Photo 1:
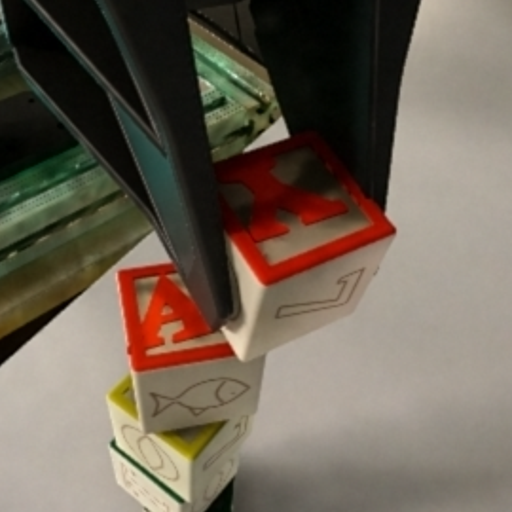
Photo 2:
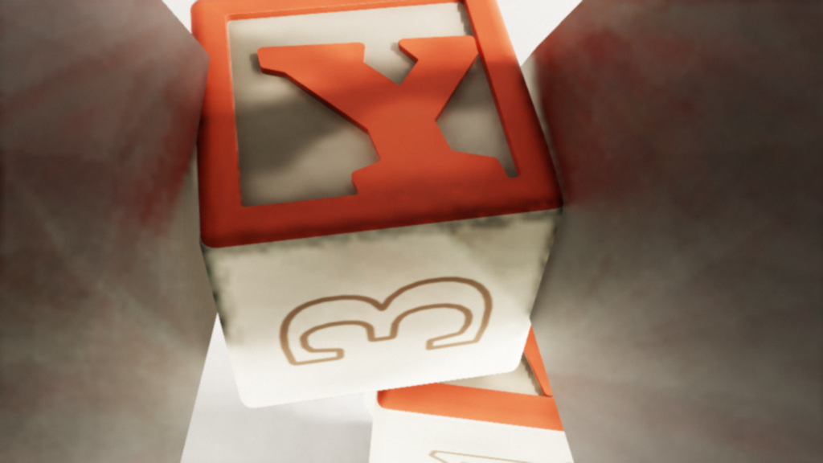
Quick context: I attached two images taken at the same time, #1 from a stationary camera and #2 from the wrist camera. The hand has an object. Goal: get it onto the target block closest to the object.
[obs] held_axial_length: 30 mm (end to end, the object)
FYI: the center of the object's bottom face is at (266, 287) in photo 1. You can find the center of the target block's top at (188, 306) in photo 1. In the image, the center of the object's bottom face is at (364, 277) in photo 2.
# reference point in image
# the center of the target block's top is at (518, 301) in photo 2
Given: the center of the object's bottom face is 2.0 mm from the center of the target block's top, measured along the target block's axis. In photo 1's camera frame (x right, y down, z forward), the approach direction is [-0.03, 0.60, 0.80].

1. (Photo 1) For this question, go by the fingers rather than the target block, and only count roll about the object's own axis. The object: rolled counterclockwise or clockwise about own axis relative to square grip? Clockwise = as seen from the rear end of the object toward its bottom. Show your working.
Across its bottom, its midline runs from (208, 311) to (320, 265)
Square in the fingers, that would run from (205, 304) to (324, 271)
So it's rolled about 7° counterclockwise
Answer: Counterclockwise
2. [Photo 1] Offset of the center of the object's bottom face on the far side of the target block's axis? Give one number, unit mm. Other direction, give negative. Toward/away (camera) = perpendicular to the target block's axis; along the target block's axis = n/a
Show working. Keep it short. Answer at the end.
Photo 1: bottom at (266, 287), target block at (188, 306)
Photo 2: bottom at (364, 277), target block at (518, 301)
Let g be the gap along the axis, d the offset away from photo 1's camera, and s the offset to the right in photo 1
s ≈ 17.6 mm
In photo 1 it looks 4.2 mm out along the axis: 0.62 g + 0.78 d - 0.08 s = 4.2
In photo 2 it looks -4.1 mm out along the axis: 0.45 g - 0.89 d = -4.1
Solving: g = 2.0 mm, d = 5.6 mm
Answer: 5.6
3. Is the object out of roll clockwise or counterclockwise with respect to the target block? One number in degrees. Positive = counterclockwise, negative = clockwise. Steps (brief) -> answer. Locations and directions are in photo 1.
Across its bottom, its midline runs from (208, 311) to (320, 265)
Matched to the target block, that would run from (202, 296) to (327, 280)
So it's rolled about 16° counterclockwise
Answer: 16
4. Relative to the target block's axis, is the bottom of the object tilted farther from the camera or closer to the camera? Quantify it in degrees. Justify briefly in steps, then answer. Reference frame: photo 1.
If it were straight, the object would be seen about 41° from end-on
It's seen about 35° from end-on
Its rear end leans 41 - 35 = 6° closer to the camera, so its bottom points farther from the camera
Answer: 6 degrees farther
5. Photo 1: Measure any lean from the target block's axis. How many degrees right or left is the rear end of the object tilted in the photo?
4° right.
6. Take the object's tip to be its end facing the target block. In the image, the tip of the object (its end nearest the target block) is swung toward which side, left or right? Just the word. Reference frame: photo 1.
left
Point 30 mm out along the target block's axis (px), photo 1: (187, 208)
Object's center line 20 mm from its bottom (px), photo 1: (281, 233)
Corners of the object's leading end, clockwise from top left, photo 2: (226, 191), (463, 165), (520, 374), (241, 414)
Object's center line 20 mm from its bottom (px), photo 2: (364, 165)
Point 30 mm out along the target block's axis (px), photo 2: (575, 161)
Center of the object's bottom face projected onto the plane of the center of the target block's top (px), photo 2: (364, 284)
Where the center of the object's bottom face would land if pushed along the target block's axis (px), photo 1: (265, 293)
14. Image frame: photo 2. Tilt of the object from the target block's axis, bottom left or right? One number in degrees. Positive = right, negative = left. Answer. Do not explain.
2
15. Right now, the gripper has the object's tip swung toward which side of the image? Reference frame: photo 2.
Right
